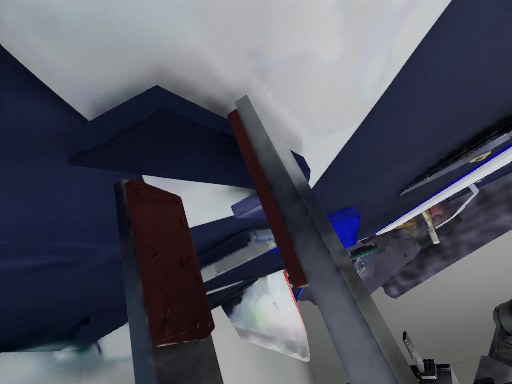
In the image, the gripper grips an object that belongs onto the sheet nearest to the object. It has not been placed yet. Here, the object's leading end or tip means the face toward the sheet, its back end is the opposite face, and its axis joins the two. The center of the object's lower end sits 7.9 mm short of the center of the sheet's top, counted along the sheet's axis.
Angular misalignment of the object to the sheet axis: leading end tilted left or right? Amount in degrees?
Left, 3°

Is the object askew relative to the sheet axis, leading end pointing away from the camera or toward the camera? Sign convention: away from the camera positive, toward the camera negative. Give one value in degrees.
-1

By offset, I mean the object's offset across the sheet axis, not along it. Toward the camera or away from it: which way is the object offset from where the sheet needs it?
Away

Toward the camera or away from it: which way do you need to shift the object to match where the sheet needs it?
Toward
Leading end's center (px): (256, 176)
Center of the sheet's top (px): (248, 152)
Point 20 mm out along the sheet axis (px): (265, 197)
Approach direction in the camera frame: [-0.33, -0.89, 0.32]
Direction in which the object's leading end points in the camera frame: [-0.39, -0.87, 0.30]
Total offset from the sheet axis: 8 mm
